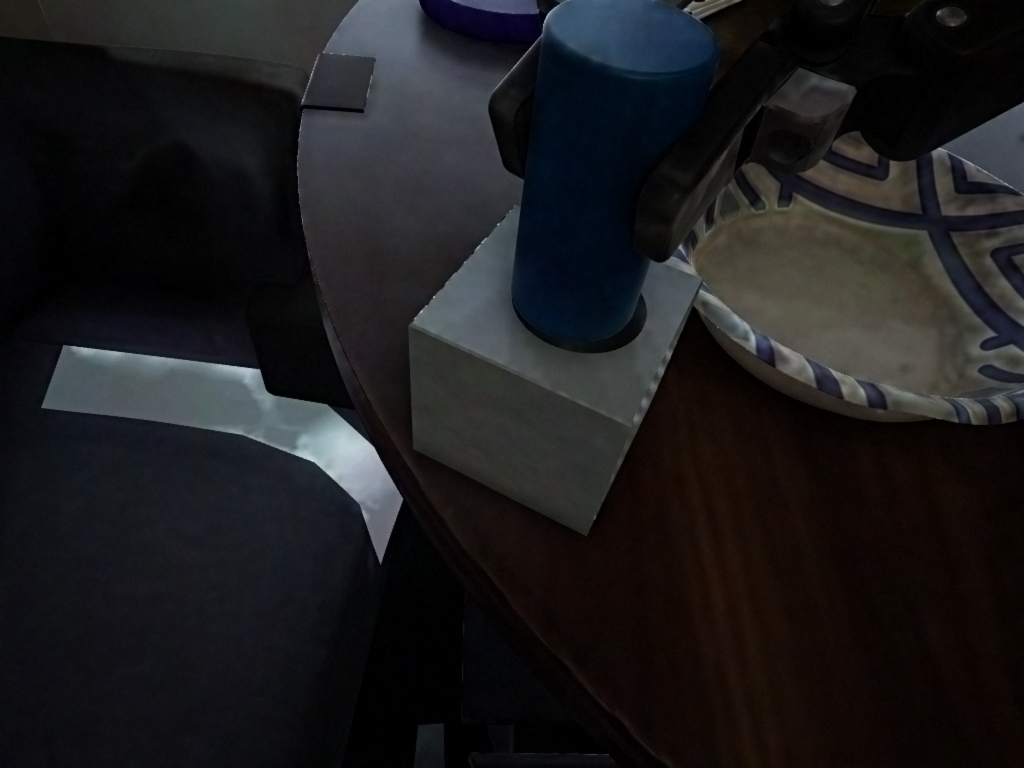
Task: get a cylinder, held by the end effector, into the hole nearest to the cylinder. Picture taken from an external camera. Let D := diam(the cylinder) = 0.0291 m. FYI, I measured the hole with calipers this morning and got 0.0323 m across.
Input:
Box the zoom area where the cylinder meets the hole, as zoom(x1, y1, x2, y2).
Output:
zoom(350, 0, 870, 520)
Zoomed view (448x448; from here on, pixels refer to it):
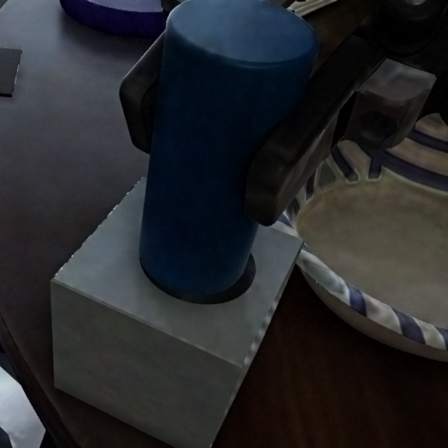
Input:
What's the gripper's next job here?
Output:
Shift the cylinder 2 mm to the right and 2 mm further from the camera. Then guide it straight in.
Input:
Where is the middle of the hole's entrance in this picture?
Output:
(197, 260)
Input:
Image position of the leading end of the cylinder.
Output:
(191, 255)
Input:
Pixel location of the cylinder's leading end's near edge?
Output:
(182, 294)
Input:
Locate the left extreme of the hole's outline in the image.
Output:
(140, 247)
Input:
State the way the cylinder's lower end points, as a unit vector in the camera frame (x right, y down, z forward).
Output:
[-0.09, 0.61, 0.79]
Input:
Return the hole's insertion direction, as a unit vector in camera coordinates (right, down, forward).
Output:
[-0.09, 0.62, 0.78]
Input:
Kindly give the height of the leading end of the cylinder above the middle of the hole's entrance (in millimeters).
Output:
3 mm
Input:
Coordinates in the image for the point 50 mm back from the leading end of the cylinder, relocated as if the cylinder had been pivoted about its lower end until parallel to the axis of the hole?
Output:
(233, 76)
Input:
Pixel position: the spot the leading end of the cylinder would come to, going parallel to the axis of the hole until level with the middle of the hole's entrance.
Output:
(190, 262)
